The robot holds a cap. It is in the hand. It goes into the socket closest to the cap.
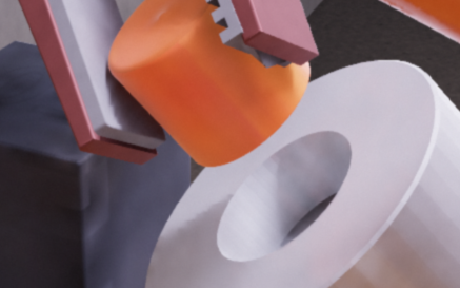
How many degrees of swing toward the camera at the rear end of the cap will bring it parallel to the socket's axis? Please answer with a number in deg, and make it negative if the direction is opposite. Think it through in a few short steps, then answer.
If it were straight, the cap would be seen about 66° from end-on
It's seen about 64° from end-on
Its rear end leans 66 - 64 = 2° toward the camera, so its leading end points away from the camera
=> -2
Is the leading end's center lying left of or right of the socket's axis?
right
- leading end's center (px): [250, 109]
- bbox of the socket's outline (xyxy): [217, 131, 351, 261]
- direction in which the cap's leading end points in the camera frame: [0.65, 0.64, 0.42]
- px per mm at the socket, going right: 5.4
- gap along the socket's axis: 17.1 mm
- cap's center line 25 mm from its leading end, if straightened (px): [160, 14]
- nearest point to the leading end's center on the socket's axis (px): [224, 134]
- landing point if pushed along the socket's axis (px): [307, 171]
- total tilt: 1 degree
